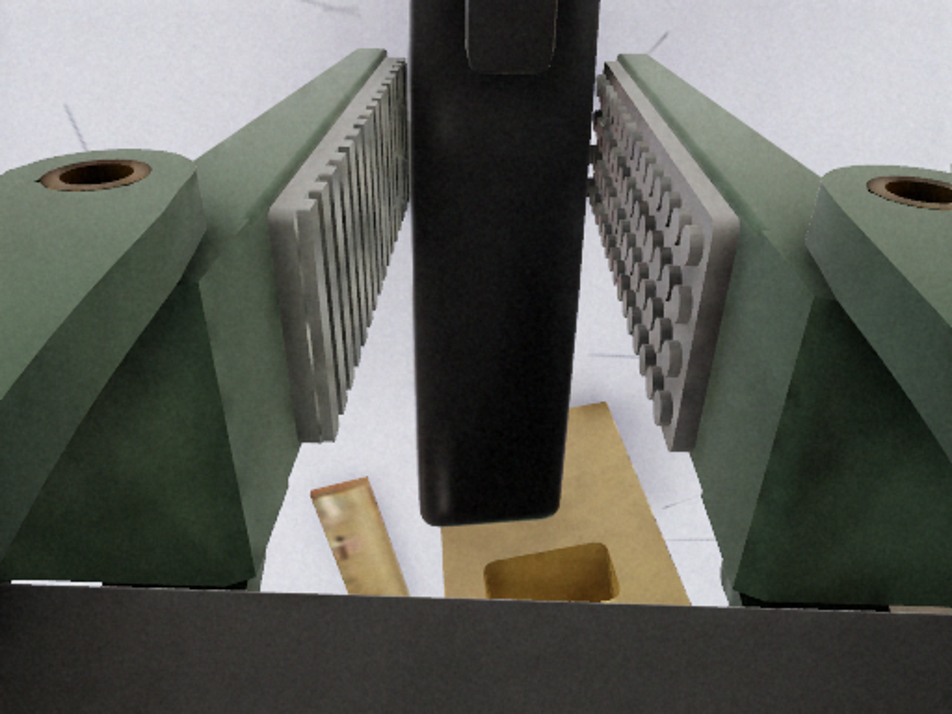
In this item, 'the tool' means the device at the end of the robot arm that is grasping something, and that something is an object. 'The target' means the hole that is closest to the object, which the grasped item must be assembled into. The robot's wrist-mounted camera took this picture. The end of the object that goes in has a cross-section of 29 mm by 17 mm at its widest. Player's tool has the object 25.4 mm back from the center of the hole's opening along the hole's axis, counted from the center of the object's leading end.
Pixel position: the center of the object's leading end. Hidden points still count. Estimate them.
(486, 498)
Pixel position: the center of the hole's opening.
(549, 579)
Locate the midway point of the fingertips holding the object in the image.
(499, 134)
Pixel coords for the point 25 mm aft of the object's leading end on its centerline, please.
(489, 401)
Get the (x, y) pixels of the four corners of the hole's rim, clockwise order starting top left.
(482, 563), (605, 540), (623, 597), (488, 622)
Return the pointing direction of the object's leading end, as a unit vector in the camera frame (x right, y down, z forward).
[-0.01, 0.85, 0.52]
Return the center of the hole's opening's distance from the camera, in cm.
17.7 cm
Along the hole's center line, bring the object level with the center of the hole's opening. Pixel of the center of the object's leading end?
(505, 582)
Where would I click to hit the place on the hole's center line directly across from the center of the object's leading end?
(534, 494)
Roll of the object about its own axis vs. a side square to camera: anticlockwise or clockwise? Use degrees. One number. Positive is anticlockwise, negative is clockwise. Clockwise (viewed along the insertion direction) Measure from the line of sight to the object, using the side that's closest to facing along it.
+9
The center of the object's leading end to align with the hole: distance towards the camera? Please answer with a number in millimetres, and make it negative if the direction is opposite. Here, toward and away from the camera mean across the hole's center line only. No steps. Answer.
+1.7
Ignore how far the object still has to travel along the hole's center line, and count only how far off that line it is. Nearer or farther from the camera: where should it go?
nearer
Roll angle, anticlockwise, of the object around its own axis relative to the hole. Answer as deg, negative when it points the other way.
+2
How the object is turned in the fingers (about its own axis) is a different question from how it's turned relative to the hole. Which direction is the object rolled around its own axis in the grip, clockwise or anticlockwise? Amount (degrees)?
8° anticlockwise
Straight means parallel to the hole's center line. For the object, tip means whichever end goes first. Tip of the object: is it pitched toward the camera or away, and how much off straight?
Away, 2°
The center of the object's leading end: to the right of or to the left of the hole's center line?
Left
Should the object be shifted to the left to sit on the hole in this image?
No
